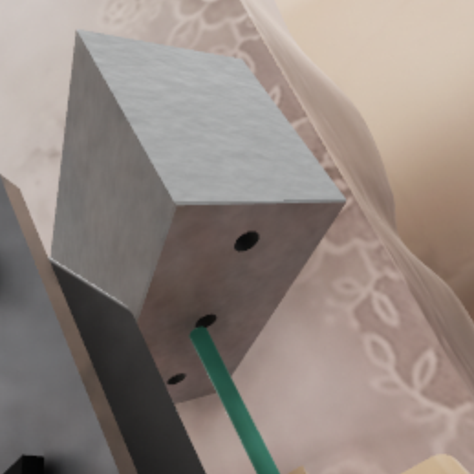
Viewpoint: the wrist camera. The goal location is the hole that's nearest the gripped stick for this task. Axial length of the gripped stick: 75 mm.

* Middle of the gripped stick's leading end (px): (197, 331)
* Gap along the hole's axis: 2.4 mm
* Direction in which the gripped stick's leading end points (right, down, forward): [-0.45, -0.83, 0.33]
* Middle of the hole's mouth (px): (205, 321)
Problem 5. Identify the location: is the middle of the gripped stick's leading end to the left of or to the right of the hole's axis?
Left
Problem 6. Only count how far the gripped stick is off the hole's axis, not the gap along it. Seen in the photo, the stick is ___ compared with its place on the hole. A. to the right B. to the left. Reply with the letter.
B
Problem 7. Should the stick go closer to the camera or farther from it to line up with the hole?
Farther
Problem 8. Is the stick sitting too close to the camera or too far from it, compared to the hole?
Too close
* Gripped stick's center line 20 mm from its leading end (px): (229, 396)
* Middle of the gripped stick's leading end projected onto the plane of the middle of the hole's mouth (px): (193, 324)
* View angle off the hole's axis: 61.9°
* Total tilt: 1.6°
